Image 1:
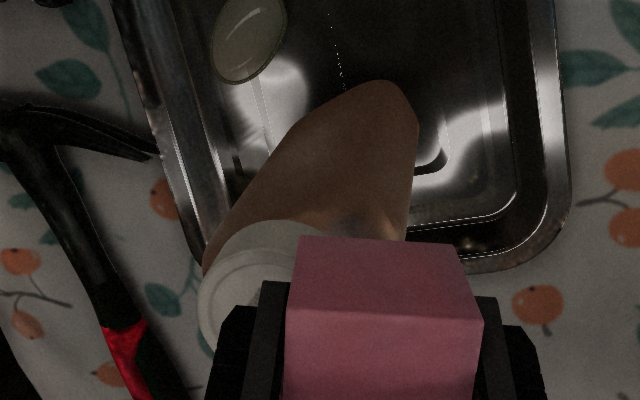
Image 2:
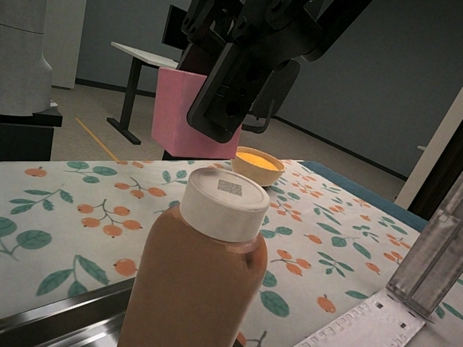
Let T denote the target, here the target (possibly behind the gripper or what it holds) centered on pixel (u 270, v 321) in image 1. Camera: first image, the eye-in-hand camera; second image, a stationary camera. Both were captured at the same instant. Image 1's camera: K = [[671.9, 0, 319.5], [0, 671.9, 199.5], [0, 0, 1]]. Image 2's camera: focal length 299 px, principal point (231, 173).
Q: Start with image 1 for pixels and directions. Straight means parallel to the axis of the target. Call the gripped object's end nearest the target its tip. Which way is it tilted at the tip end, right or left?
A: left
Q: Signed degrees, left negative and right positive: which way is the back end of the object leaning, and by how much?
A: +6°
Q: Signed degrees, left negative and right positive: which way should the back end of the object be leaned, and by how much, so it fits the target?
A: -6°
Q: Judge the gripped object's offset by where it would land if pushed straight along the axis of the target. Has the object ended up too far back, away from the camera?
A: No
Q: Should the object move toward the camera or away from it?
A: away
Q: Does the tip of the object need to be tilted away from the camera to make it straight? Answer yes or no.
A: no
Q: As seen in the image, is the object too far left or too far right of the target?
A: Too far right
